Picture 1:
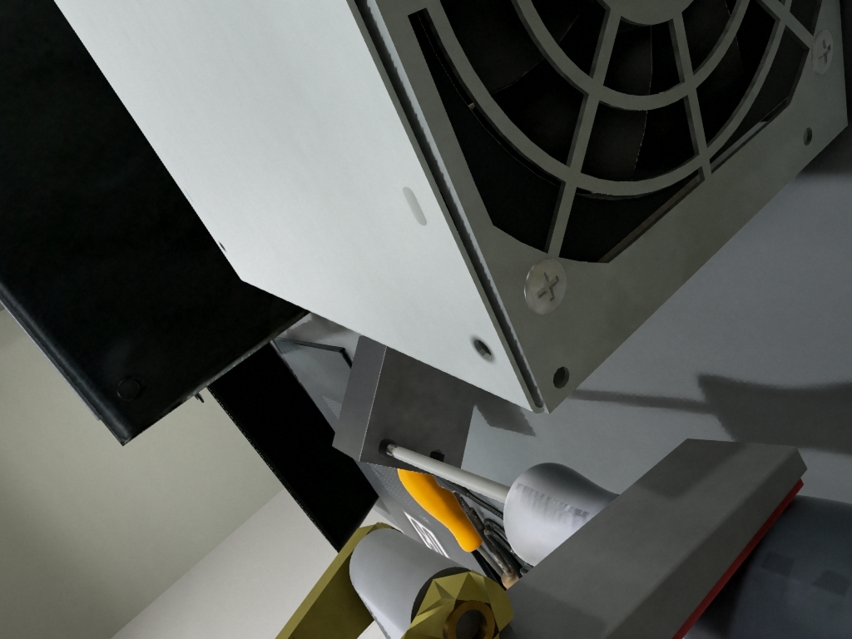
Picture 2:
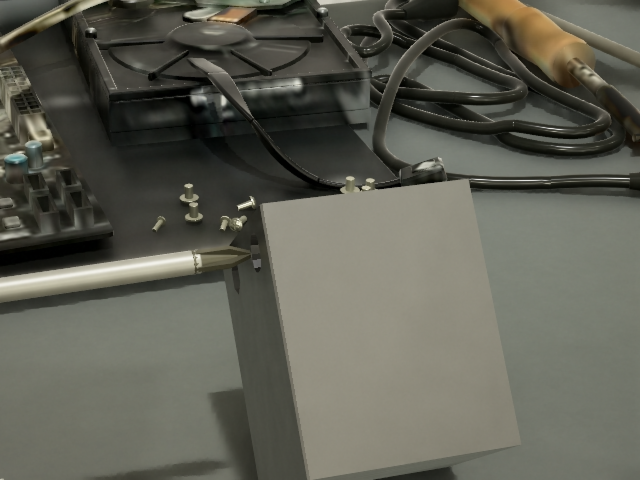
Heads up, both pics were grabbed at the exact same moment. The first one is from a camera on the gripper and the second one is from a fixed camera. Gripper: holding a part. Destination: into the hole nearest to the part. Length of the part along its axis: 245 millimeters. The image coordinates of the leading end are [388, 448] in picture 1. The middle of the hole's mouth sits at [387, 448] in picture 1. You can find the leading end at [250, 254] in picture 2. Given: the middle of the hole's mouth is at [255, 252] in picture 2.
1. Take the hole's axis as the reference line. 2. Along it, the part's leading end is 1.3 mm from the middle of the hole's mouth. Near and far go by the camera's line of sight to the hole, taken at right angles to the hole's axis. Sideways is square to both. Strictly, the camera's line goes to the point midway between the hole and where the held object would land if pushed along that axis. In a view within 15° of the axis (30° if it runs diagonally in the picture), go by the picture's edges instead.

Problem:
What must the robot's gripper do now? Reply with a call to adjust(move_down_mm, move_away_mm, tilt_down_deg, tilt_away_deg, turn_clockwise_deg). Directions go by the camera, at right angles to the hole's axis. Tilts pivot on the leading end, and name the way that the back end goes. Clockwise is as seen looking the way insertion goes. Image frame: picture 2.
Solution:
adjust(-0.1, 0.2, -1, -1, 0)
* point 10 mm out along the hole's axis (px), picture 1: [394, 451]
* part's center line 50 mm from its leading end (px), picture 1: [432, 465]
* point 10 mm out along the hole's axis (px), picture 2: [214, 258]
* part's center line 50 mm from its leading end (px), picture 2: [36, 285]
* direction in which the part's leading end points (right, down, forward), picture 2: [0.96, -0.14, 0.24]
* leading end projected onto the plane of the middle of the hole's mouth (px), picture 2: [255, 253]
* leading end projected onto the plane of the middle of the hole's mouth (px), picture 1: [387, 447]
